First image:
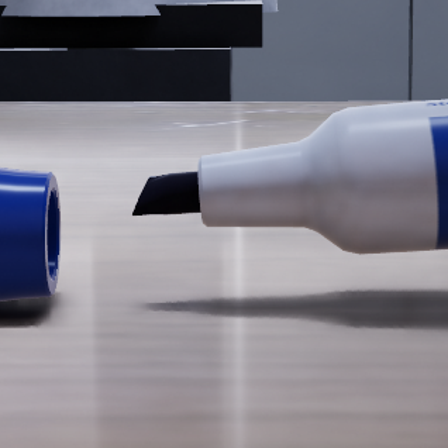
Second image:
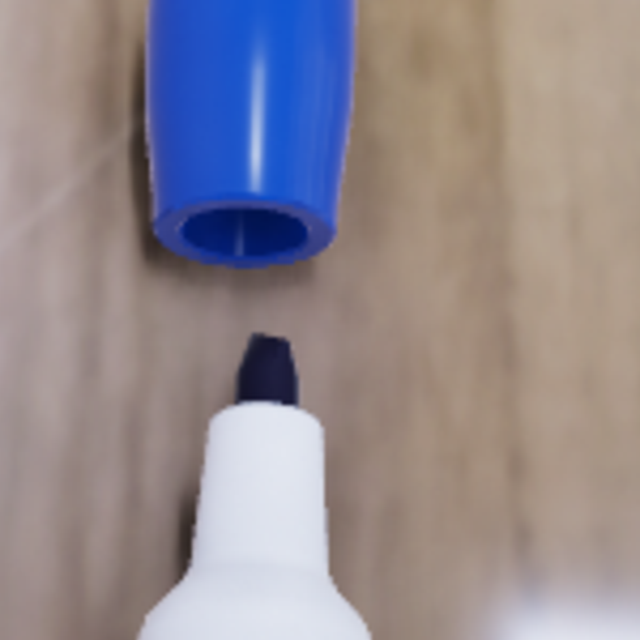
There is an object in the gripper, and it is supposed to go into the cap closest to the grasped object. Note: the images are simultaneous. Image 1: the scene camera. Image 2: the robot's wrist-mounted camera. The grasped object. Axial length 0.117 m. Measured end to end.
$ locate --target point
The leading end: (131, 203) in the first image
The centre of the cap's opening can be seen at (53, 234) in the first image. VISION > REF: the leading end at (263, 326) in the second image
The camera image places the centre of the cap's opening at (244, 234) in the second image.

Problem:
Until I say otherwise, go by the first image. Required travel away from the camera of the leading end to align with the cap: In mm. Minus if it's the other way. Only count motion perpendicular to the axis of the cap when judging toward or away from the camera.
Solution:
-1.1
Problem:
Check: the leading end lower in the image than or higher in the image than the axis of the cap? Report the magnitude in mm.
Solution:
3.8 mm higher
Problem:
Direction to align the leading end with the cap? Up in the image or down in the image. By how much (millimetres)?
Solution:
3.8 mm down
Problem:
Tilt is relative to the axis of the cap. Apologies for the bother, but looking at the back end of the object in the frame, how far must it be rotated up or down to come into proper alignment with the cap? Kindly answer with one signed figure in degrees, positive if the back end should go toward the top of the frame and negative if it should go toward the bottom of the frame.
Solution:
-3.9°
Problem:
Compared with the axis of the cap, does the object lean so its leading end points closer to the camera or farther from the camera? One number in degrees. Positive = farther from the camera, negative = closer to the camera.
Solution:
2.2
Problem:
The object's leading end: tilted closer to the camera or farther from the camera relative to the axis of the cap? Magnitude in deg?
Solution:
2.2° farther
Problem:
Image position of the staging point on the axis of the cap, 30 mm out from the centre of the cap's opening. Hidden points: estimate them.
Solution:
(298, 234)
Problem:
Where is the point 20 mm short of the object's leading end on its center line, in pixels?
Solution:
(294, 191)
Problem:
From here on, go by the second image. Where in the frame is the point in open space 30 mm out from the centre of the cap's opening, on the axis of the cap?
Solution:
(234, 584)
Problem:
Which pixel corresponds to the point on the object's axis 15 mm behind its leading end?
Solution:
(255, 501)
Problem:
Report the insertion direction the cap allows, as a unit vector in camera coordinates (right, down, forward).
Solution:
[0.01, -0.98, 0.22]
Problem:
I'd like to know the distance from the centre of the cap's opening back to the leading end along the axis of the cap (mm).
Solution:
9.5
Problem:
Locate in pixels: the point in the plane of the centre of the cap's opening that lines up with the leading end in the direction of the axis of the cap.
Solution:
(266, 218)
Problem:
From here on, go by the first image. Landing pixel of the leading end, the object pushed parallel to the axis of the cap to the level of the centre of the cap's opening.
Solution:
(54, 203)
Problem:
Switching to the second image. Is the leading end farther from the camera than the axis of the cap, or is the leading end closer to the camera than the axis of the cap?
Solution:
closer
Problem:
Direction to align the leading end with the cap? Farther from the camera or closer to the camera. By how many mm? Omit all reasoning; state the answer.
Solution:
3.5 mm farther
